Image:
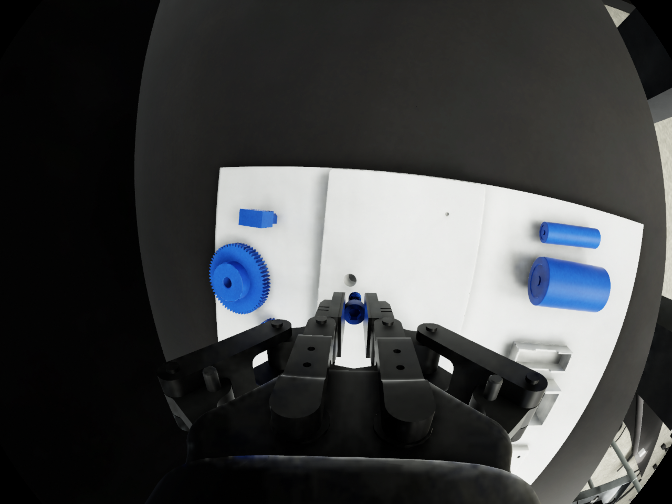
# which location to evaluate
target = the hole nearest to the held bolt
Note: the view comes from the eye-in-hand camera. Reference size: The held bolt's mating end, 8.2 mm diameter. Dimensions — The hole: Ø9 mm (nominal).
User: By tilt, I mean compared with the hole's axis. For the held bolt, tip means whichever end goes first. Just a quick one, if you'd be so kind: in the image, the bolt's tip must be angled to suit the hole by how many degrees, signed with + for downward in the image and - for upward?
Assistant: +2°
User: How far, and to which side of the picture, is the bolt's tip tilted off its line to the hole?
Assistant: 13° to the left
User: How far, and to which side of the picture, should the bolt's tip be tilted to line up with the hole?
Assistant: 13° to the right
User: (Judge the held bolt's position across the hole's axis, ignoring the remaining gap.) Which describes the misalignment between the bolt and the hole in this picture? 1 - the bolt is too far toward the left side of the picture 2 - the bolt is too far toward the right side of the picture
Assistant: 2
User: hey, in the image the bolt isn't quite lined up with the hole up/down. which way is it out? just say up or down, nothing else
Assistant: down
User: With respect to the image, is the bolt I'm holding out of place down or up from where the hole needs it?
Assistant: down
